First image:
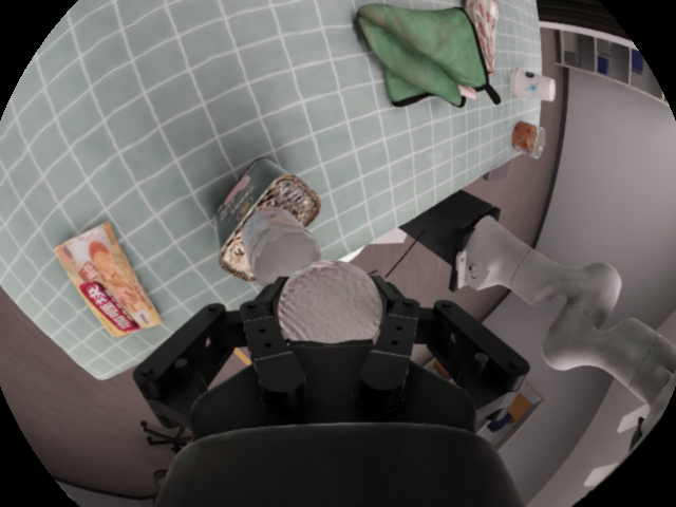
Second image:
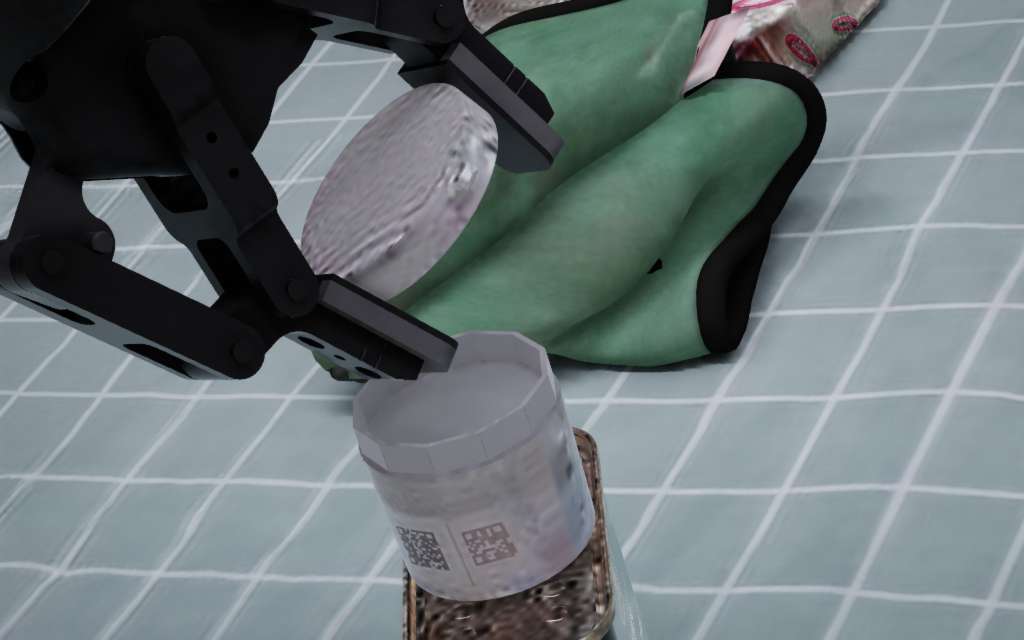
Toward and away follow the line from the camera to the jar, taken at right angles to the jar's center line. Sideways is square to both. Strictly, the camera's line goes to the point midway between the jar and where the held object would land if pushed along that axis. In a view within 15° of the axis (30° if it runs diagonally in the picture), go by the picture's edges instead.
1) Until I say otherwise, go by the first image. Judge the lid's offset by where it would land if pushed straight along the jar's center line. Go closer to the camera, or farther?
Closer.
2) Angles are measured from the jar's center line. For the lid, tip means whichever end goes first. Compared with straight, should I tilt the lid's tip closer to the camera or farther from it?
Closer to the camera.
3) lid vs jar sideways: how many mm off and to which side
6.8 mm, right
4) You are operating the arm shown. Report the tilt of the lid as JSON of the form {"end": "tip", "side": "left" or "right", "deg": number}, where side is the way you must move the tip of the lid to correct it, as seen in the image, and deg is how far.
{"end": "tip", "side": "left", "deg": 18}
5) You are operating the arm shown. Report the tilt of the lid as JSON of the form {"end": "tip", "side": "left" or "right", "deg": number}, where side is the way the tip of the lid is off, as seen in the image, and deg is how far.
{"end": "tip", "side": "right", "deg": 18}
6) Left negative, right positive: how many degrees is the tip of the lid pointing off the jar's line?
18°
